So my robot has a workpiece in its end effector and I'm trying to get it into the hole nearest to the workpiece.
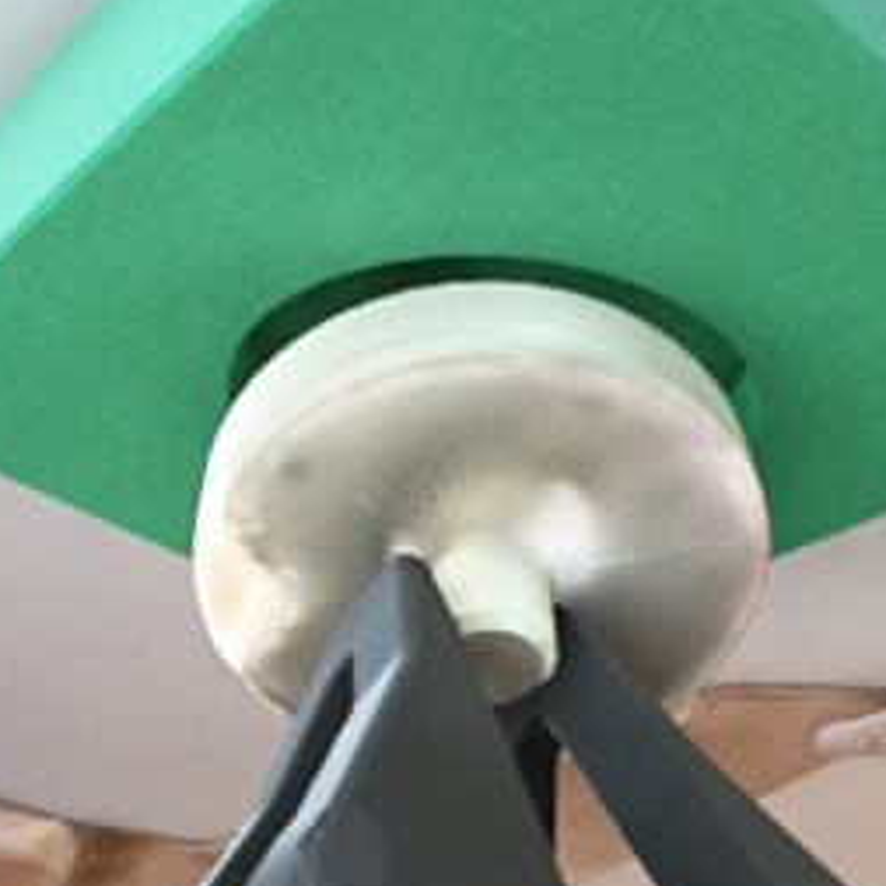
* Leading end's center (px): (480, 515)
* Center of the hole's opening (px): (491, 420)
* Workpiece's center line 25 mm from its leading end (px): (488, 652)
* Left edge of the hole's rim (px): (227, 402)
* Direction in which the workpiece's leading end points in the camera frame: [-0.03, -0.50, 0.86]
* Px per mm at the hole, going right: 7.6
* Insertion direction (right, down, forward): [0.06, -0.80, 0.60]
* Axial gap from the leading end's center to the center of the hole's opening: 14.6 mm
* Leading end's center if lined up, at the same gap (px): (485, 518)
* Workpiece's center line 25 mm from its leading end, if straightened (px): (467, 699)
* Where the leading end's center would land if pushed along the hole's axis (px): (486, 417)

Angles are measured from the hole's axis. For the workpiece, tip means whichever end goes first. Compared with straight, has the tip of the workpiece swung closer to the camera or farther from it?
farther

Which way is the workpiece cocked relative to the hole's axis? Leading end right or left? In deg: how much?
Left, 5°

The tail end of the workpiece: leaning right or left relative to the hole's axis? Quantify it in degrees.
Right, 5°
